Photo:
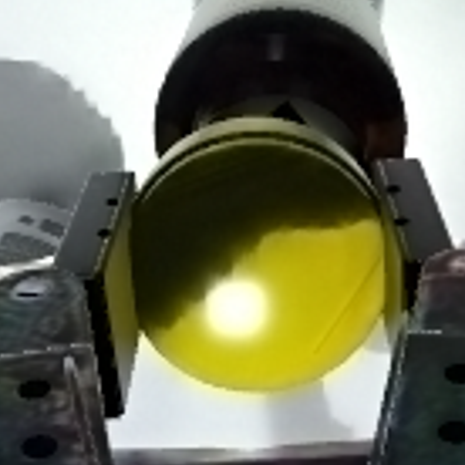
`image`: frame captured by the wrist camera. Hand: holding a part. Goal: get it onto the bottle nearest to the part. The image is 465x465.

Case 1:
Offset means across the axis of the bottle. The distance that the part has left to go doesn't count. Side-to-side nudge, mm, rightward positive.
2.5 mm
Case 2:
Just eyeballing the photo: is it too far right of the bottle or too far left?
It's too far left.
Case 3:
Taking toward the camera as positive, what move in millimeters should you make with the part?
2.5 mm
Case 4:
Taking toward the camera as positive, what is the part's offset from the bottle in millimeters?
-2.5 mm
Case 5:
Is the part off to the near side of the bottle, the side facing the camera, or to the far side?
far
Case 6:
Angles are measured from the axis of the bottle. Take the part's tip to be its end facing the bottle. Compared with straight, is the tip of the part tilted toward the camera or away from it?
The tip is tilted 5° away from the camera.
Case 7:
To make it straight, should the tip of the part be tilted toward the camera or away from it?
The tip should be tilted 5° toward the camera.
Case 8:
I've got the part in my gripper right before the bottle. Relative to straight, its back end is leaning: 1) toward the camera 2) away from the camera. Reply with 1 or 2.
1
